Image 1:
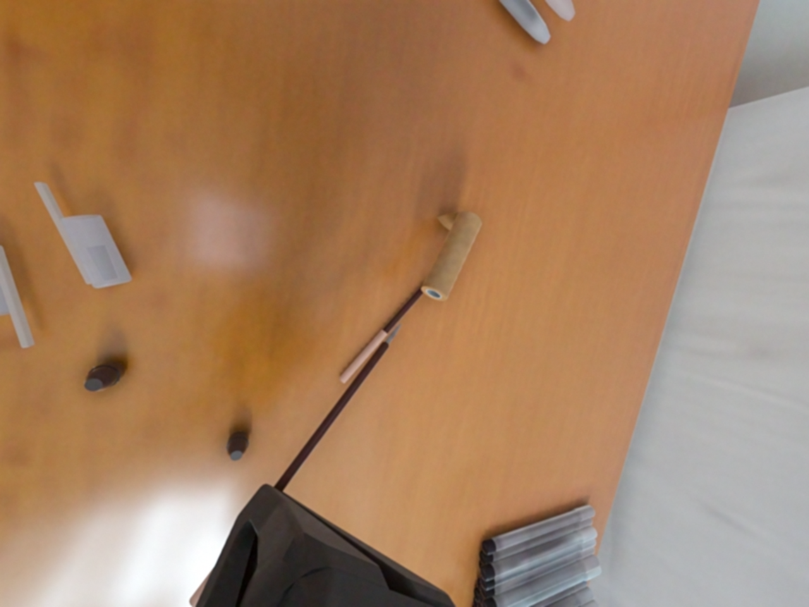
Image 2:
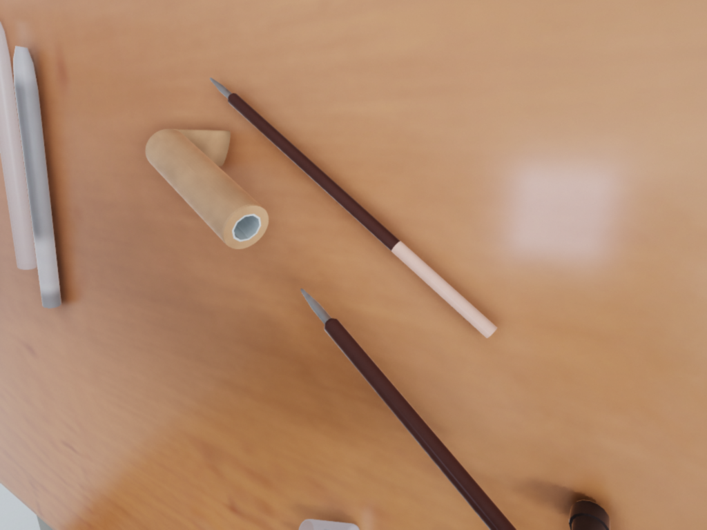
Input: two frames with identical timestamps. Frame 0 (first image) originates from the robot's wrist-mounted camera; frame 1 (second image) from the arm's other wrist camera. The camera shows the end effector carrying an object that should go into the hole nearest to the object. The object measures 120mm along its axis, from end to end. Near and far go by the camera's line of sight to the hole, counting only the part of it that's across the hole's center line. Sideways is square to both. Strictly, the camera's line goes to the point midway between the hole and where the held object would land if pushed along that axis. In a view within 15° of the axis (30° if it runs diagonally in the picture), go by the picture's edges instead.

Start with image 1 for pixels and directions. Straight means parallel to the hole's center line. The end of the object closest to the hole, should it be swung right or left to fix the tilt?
It should be swung left.
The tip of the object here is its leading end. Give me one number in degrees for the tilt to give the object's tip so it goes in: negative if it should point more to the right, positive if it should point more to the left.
+10°
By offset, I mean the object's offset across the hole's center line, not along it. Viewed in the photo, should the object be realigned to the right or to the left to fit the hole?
Right
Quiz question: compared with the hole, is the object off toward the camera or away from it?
Away from it
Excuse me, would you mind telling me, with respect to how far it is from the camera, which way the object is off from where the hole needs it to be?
Too far from the camera
